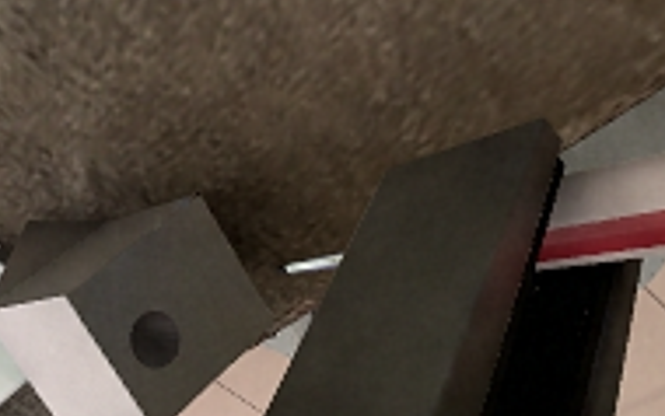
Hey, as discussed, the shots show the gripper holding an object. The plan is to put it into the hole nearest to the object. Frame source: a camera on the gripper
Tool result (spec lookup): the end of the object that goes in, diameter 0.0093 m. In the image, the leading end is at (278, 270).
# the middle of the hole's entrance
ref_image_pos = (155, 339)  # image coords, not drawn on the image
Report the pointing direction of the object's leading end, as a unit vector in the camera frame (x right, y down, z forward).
[-0.59, 0.10, 0.80]
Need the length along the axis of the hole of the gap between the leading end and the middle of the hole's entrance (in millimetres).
49.2 mm
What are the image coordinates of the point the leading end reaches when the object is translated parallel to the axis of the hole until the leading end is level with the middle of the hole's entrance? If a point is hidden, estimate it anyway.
(129, 296)
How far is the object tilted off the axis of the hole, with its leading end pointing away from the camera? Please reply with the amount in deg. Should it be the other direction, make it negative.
-0.2
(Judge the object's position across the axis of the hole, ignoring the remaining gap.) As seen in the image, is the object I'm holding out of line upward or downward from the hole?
upward
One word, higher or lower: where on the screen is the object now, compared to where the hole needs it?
higher
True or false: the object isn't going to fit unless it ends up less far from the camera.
False
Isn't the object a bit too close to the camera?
Yes
